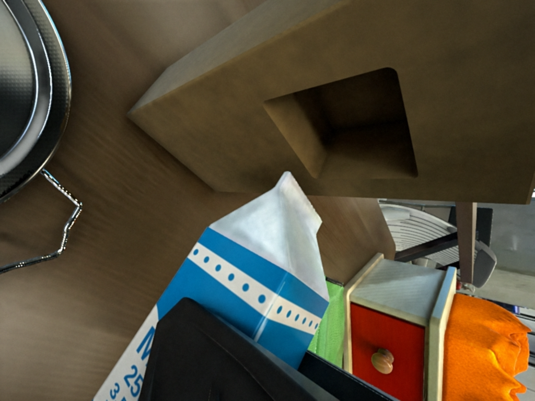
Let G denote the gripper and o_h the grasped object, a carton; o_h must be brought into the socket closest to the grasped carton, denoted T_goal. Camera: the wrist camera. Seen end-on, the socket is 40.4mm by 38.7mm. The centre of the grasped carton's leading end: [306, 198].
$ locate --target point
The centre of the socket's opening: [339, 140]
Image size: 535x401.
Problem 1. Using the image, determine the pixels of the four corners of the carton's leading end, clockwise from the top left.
[284, 169], [291, 171], [323, 220], [317, 218]

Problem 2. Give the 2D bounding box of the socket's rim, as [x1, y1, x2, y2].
[260, 61, 420, 179]

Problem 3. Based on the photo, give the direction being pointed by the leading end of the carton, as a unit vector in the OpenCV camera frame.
[0.50, -0.83, 0.25]

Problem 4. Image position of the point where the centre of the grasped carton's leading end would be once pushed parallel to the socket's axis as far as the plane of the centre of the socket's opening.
[314, 179]

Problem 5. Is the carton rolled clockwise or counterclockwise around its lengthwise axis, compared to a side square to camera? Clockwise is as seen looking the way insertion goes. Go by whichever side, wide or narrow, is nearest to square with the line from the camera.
Counterclockwise

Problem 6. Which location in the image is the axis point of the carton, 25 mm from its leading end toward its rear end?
[276, 252]

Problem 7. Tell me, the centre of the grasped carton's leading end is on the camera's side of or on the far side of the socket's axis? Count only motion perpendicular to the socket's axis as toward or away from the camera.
Far side

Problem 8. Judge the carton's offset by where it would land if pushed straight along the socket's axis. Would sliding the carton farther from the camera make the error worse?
Yes

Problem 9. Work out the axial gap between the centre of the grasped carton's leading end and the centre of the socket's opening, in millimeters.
9.4

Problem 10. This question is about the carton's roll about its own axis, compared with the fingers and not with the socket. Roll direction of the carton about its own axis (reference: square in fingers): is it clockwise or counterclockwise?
Clockwise

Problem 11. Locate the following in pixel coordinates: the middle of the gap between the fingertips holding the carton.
[216, 316]

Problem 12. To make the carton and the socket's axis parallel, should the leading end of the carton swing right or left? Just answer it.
Left

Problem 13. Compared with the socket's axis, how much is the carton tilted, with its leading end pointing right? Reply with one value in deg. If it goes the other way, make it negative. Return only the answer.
7

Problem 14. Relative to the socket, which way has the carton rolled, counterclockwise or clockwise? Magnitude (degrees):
7 degrees clockwise

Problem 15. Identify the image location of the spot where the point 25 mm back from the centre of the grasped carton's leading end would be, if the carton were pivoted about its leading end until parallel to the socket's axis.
[283, 255]

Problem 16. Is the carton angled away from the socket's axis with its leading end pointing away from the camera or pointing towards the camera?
Towards

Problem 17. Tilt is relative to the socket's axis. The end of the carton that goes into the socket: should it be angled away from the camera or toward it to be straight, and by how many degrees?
Away from the camera, 6°
